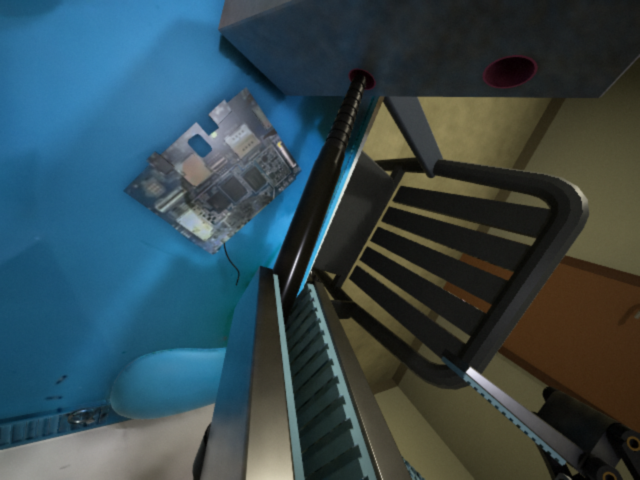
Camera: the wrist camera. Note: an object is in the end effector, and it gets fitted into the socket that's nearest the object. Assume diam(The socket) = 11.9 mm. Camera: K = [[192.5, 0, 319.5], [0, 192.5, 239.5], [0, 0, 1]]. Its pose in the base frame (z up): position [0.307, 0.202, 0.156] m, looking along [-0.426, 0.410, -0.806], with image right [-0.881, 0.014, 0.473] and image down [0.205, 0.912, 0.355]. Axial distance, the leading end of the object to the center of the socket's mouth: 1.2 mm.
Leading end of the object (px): x=360, y=79
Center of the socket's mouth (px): x=361, y=79
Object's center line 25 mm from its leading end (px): x=341, y=129
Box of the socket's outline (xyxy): [349, 69, 374, 89]
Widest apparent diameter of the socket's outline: 27 px
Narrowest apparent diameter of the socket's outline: 17 px
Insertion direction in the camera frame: [0.37, -0.91, -0.19]
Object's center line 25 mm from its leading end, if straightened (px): x=338, y=136

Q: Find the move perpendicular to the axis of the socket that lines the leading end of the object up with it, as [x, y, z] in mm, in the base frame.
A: [-1.5, 0.7, -1.4]

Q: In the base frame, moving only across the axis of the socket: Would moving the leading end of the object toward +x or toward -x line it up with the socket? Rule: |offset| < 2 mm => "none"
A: none

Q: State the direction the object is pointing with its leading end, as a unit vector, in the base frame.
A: [-0.53, -0.82, -0.23]

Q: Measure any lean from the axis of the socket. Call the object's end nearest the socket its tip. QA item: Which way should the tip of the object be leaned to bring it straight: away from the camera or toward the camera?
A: The tip should be leaned 15° toward the camera.

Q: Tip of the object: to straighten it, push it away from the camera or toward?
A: Toward

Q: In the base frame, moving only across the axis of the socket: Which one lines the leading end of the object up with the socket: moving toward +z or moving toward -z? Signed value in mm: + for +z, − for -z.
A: -1

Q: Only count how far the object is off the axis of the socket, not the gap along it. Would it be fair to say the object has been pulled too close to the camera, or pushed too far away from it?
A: pulled

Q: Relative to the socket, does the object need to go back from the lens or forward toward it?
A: Back from the lens, 2 mm.
